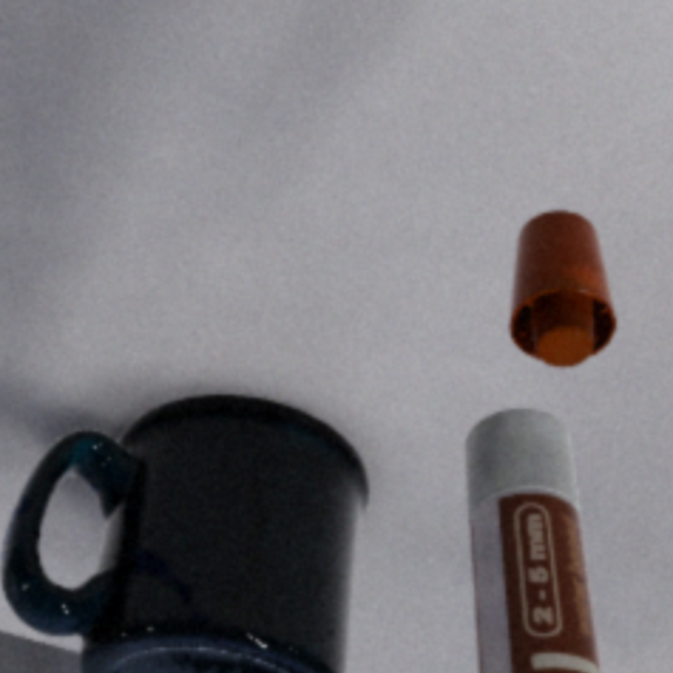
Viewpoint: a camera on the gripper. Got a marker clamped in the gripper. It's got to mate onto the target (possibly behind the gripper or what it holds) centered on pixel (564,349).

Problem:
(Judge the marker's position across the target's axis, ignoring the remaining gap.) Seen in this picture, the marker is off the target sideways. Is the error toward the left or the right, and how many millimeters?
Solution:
Toward the left, 8.3 mm

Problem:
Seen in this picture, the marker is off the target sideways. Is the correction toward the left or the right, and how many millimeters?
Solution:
Toward the right, 8.3 mm

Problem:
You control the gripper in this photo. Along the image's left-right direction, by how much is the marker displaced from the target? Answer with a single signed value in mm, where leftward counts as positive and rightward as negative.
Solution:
+8.3 mm

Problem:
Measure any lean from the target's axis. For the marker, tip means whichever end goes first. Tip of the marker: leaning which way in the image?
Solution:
Left

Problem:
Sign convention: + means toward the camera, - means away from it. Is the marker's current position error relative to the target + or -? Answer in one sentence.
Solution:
The error is -.

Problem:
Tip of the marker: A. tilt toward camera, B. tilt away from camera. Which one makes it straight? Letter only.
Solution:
A

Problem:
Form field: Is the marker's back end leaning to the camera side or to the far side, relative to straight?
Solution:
The back end leans 3° to the camera side.
